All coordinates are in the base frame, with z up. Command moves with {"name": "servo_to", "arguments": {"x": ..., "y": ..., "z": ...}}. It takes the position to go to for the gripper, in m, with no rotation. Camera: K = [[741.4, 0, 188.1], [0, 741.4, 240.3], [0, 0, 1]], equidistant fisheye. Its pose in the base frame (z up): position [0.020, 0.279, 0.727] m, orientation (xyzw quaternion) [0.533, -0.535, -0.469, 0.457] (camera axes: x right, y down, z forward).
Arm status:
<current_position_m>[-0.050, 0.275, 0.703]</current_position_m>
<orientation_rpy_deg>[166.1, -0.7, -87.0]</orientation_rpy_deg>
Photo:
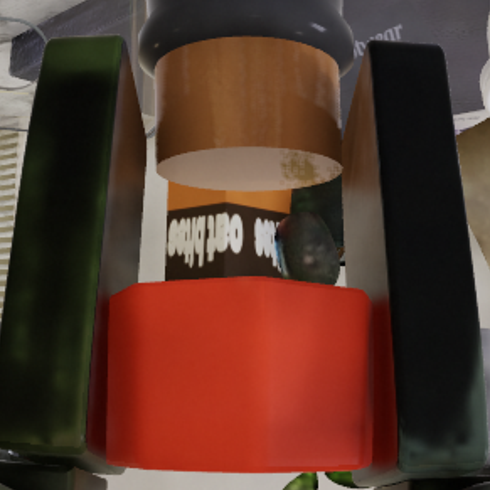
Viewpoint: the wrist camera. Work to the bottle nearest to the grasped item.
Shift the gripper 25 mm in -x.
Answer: {"name": "servo_to", "arguments": {"x": -0.075, "y": 0.275, "z": 0.703}}
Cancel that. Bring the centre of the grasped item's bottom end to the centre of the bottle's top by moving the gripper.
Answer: {"name": "servo_to", "arguments": {"x": -0.063, "y": 0.273, "z": 0.688}}
